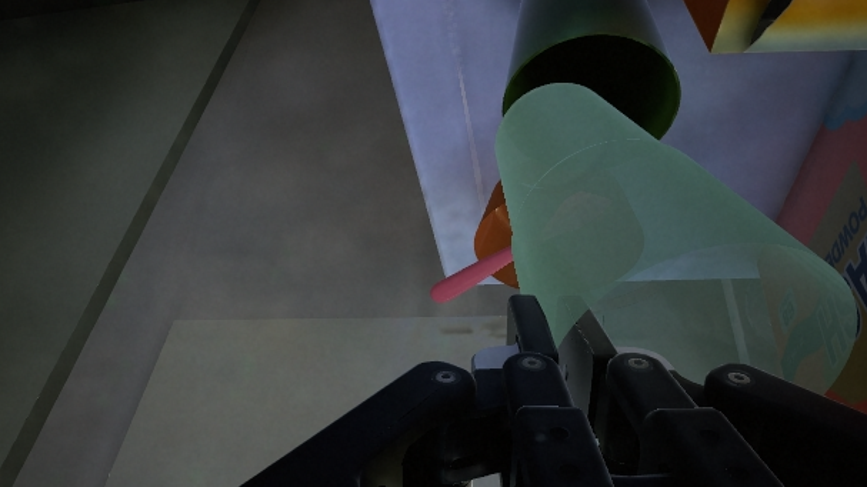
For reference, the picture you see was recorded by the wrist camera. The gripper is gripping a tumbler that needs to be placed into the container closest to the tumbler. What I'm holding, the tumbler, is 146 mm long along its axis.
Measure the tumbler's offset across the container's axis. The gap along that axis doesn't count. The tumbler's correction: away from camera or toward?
Toward the camera.

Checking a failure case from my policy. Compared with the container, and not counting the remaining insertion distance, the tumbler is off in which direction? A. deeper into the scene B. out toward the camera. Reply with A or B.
A

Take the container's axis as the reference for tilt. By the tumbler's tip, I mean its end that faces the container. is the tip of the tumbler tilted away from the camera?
yes

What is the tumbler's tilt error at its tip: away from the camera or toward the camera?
The tip is off by 16° away from the camera.

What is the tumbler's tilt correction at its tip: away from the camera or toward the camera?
The tip needs 16° toward the camera.

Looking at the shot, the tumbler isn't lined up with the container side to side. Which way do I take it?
Right

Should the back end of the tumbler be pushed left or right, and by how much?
Left, 14°

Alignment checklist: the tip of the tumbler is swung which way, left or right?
left
